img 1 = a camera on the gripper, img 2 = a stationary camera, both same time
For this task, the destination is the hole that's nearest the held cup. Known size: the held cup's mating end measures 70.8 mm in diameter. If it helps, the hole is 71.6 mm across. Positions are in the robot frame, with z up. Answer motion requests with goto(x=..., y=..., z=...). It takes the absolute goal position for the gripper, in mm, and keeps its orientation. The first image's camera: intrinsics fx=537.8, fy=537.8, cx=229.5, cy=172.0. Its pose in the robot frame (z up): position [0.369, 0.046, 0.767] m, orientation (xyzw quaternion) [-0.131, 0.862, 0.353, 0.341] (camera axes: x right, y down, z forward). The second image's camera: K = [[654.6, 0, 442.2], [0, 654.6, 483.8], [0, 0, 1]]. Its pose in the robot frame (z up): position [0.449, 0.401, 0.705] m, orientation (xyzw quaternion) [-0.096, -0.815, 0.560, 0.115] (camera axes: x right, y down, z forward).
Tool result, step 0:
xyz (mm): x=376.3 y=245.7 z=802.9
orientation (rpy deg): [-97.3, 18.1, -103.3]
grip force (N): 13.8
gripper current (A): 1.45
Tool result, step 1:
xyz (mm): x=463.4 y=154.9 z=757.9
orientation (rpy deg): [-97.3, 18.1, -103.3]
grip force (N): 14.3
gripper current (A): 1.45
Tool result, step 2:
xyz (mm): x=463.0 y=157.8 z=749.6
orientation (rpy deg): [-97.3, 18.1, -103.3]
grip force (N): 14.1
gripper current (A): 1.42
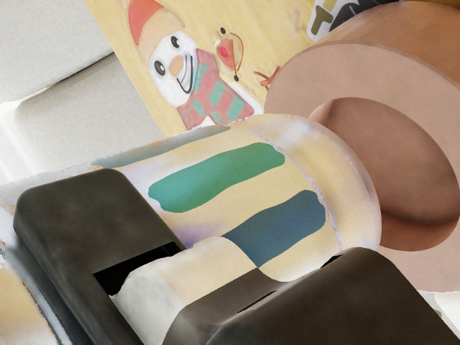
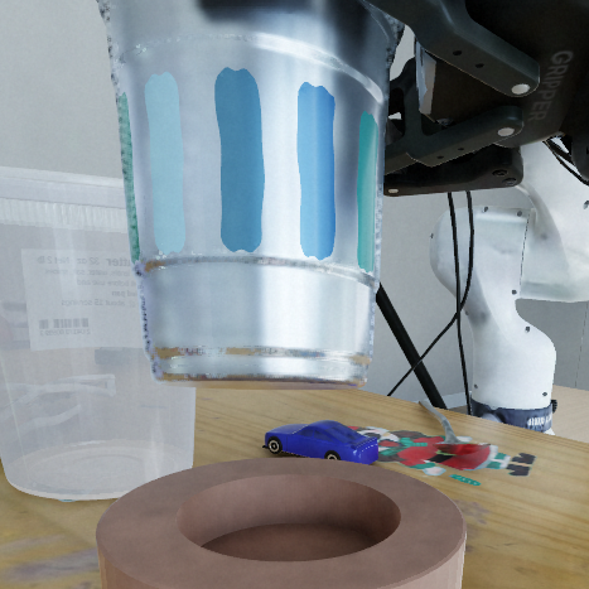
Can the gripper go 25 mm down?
goto(x=463.0, y=157.8, z=724.6)

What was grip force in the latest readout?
14.1 N
